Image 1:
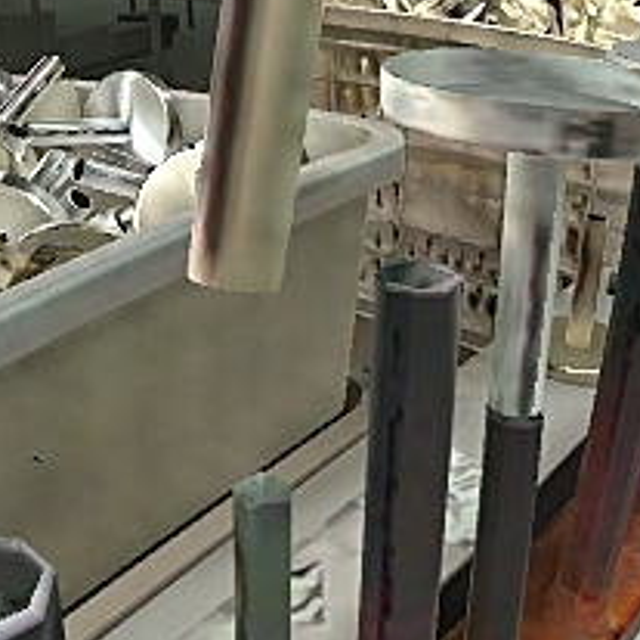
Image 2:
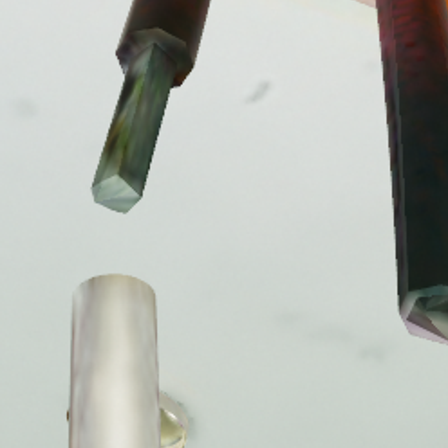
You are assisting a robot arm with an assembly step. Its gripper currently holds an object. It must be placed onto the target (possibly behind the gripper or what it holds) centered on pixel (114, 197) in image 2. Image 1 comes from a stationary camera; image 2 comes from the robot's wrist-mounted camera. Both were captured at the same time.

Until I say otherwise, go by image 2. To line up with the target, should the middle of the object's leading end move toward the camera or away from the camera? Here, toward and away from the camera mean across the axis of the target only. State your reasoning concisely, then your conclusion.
Image 2: leading end at (113, 299), target at (114, 197)
Image 1: leading end at (234, 280), target at (262, 487)
Let g be the gap along the axis, d the offset away from image 2's camera, and s the offset to the right in image 2
s ≈ 4.6 mm
In image 2 it looks 14.3 mm out along the axis: 0.72 g + 0.7 d - 0.01 s = 14.3
In image 1 it looks 27.2 mm out along the axis: 0.83 g - 0.33 d + 0.45 s = 27.2
Solving: g = 27.3 mm, d = -7.6 mm
=> away

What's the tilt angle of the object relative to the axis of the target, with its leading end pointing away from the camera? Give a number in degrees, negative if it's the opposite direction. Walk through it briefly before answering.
If it were straight, the object would be seen about 52° from end-on
It's seen about 54° from end-on
Its tail end leans 54 - 52 = 2° away from the camera, so its leading end points toward the camera
=> -2

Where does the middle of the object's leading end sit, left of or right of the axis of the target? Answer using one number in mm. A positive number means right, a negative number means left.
4.6

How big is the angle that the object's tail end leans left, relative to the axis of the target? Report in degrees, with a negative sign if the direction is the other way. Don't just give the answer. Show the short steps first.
Leading end at (113, 299)
20 mm back along its center line: (114, 418)
If it were straight, that would be at (81, 410)
The difference has a component of 33.8 px right
At about 7.38 px/mm, that's 33.8 / 7.38 = 4.6 mm
Its tail end leans asin(4.6 / 20) = 13° that way, so its leading end points left
=> -13
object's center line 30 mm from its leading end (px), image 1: (265, 53)
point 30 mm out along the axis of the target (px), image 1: (259, 285)
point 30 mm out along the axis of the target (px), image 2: (71, 332)
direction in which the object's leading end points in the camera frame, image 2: [-0.02, -0.88, 0.47]
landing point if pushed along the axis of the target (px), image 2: (150, 175)
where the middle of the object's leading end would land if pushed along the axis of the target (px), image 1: (239, 455)
